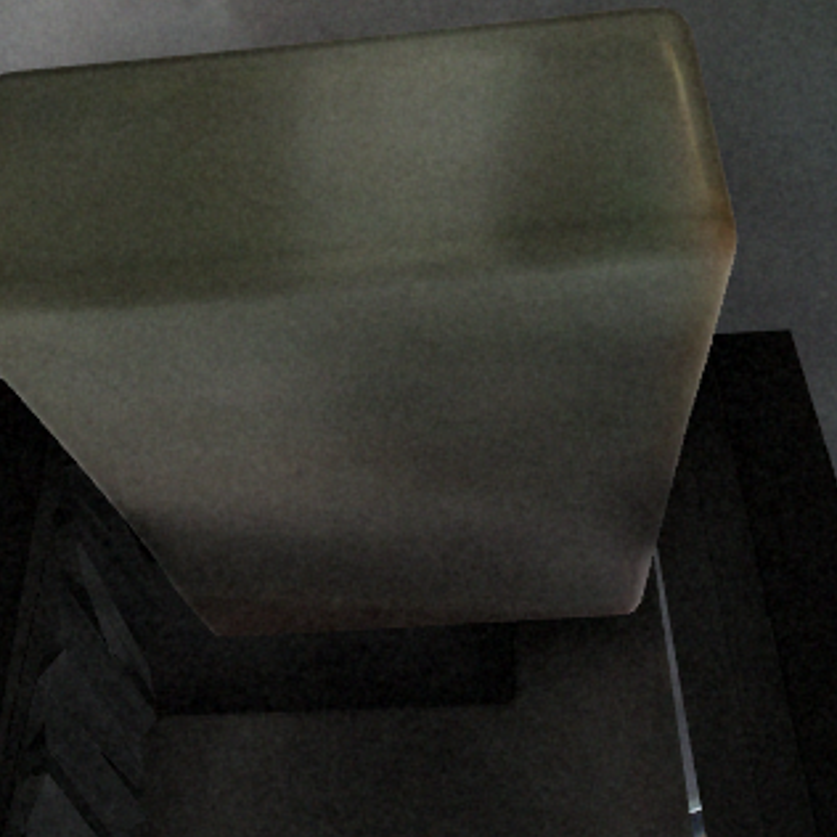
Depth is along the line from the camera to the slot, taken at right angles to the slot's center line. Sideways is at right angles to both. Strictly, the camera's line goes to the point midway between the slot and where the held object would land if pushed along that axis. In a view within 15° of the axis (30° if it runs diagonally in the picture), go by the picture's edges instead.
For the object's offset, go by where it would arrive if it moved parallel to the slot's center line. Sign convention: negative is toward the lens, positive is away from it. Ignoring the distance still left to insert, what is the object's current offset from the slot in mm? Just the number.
1.5

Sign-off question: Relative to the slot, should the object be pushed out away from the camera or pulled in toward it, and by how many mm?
In toward the camera, 1.5 mm

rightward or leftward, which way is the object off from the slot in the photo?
rightward

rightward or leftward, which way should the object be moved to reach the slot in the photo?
leftward
